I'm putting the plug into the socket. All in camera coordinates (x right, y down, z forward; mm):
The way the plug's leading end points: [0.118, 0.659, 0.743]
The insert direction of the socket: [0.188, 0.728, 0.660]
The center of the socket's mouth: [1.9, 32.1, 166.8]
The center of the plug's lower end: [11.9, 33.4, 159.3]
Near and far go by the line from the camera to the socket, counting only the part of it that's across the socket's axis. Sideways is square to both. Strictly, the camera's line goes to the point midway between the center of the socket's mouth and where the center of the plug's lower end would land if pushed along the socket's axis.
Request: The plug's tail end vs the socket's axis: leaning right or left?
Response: right
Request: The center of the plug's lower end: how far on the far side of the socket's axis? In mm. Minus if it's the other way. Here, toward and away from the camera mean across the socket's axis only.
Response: -8.3
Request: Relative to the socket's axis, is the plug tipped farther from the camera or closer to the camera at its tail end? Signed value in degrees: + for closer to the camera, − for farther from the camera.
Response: 7
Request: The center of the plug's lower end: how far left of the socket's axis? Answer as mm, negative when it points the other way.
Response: -9.3
